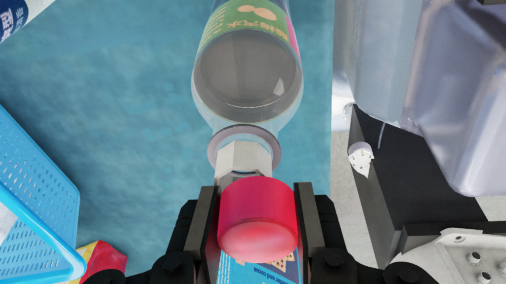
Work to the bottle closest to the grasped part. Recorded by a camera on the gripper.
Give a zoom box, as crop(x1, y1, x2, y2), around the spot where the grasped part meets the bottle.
crop(170, 114, 340, 284)
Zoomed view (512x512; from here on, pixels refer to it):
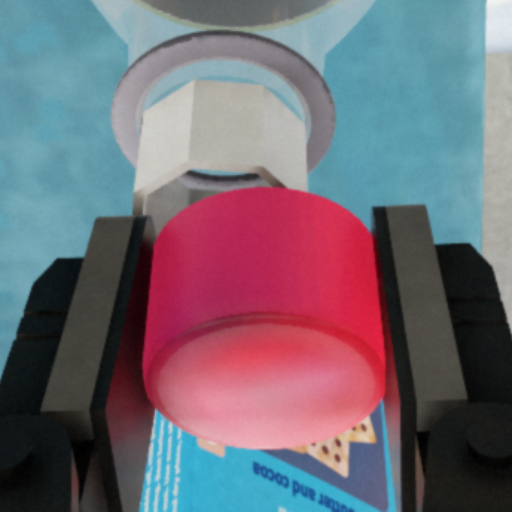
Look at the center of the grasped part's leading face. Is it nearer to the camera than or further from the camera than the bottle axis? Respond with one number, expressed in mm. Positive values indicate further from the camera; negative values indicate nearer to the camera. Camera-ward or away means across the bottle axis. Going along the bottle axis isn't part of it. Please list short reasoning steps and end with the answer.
Leading end at x=264, y=264, bottle at x=218, y=224
Gap along the axis ≈ 3.7 mm
Pushed straight on, it lands at x=264, y=243
Its miss has a component of 18.1 px further from the camera
Scale that way ≈ 5.05 px/mm
Offset = 18.1 / 5.05 = 3.6 mm
=> 3.6
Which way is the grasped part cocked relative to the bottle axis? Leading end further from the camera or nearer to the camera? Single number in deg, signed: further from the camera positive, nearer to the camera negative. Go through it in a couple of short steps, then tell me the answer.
If it were straight, the grasped part would be seen about 49° from end-on
It's seen about 51° from end-on
Its rear end leans 51 - 49 = 2° further from the camera, so its leading end points nearer to the camera
=> -2
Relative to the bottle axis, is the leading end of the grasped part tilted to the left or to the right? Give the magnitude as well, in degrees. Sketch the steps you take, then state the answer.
Leading end at x=264, y=264
10 mm back along its center line: x=265, y=326
If it were straight, that would be at x=264, y=325
The difference has a component of 1.0 px to the right
At about 7.98 px/mm, that's 1.0 / 7.98 = 0.1 mm
Its rear end leans asin(0.1 / 10) = 1° that way, so its leading end points to the left
=> 1° left
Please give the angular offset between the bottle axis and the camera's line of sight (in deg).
47
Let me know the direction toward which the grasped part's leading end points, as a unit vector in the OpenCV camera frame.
[0.00, -0.66, 0.75]
